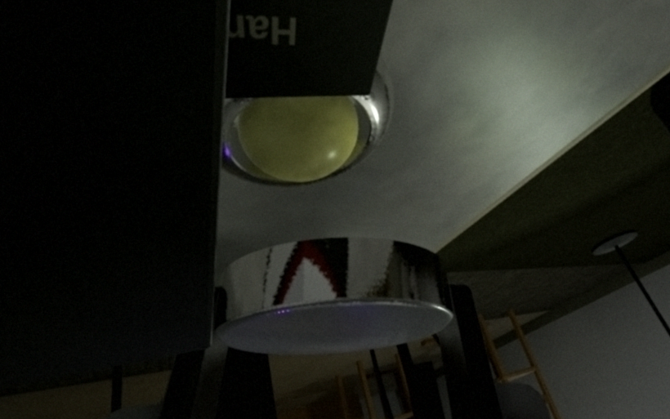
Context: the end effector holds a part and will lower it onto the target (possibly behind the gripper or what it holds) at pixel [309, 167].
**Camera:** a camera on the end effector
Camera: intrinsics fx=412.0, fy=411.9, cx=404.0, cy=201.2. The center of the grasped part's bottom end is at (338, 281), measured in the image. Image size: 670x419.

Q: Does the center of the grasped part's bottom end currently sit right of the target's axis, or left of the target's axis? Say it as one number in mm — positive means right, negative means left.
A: 0
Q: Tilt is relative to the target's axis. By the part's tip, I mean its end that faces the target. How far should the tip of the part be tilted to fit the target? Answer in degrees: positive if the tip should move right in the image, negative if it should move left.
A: -11°
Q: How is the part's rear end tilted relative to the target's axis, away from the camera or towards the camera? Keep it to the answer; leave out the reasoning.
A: away
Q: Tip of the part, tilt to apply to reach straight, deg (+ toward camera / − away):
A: -2°
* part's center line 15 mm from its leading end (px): (339, 334)
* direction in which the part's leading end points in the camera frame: [-0.10, -0.87, 0.47]
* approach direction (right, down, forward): [-0.30, -0.83, 0.48]
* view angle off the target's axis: 53°
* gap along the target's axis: 43 mm
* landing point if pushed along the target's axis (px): (310, 166)
